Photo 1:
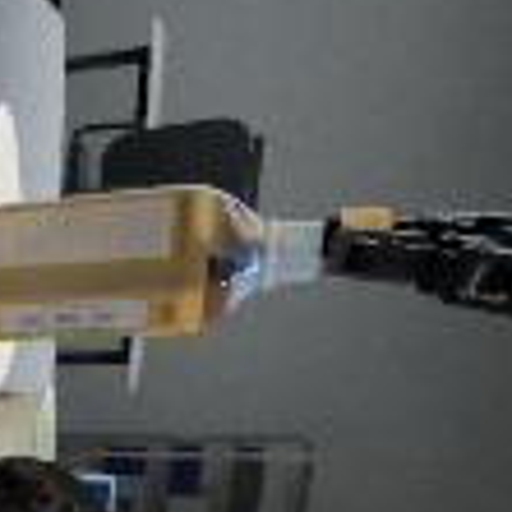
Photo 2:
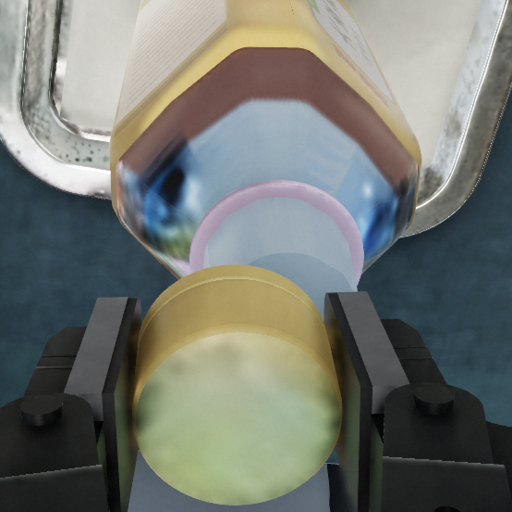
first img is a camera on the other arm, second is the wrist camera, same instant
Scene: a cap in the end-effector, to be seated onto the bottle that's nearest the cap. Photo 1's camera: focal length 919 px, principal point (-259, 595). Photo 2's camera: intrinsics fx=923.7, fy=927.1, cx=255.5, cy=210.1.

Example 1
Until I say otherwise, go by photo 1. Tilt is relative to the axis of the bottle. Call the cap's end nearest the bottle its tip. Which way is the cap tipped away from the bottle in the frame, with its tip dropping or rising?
rising
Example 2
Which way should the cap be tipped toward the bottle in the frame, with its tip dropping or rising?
dropping
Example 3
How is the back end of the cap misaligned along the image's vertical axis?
Tilted down
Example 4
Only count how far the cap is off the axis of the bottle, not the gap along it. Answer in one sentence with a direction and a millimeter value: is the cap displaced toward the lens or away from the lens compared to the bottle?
It is displaced 9.0 mm away from the lens.
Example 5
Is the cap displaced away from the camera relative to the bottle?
Yes
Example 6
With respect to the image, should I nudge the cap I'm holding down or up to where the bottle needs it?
down
